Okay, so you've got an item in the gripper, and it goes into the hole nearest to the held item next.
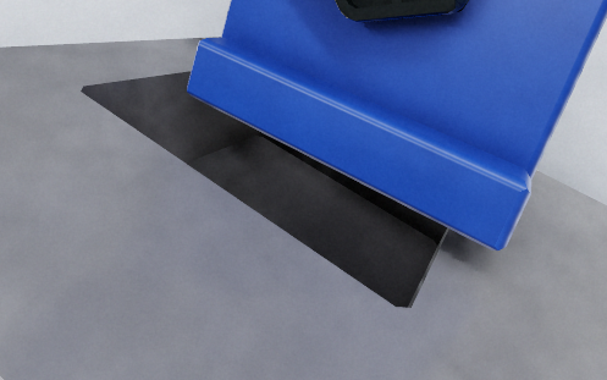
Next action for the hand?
Tilt the item's tail end 3 degrees right, pivoting on its leading end. Shift the item 9 mm left and 8 mm to the near side. Then slide it straight in.
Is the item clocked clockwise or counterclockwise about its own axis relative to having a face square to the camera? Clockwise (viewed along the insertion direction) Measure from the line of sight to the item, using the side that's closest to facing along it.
clockwise
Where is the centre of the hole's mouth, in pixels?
(320, 130)
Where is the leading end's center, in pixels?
(381, 123)
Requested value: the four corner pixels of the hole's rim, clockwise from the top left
(74, 87), (286, 57), (482, 158), (407, 315)
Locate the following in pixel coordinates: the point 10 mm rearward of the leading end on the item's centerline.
(401, 71)
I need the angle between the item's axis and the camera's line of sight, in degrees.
73
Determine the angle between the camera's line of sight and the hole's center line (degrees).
68
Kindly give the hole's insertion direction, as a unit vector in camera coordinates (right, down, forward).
[-0.34, 0.90, 0.26]
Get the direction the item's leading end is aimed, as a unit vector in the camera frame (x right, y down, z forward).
[-0.29, 0.93, 0.24]
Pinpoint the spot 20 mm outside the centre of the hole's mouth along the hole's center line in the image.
(366, 16)
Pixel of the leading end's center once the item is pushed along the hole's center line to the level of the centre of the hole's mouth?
(376, 135)
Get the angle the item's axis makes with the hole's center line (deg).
3
